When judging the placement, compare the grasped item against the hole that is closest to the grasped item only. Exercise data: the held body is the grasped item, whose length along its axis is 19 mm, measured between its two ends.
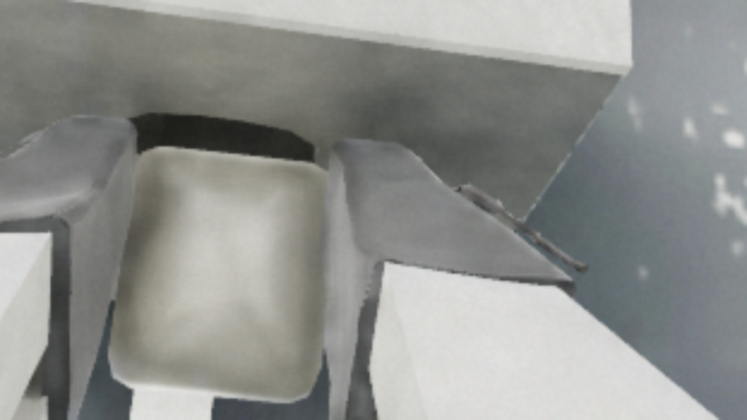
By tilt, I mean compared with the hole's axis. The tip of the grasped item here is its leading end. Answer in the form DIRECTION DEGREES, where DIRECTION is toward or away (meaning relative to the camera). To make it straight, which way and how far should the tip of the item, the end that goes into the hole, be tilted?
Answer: away 3

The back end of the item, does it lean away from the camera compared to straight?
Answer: Yes

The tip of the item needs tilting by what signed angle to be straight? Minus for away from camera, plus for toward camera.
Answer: -3°

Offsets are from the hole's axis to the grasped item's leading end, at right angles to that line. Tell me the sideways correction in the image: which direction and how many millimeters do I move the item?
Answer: Left, 2 mm

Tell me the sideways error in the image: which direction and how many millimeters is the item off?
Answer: Right, 2 mm

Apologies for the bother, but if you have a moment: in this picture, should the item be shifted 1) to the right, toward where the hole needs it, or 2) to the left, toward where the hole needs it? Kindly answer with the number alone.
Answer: 2
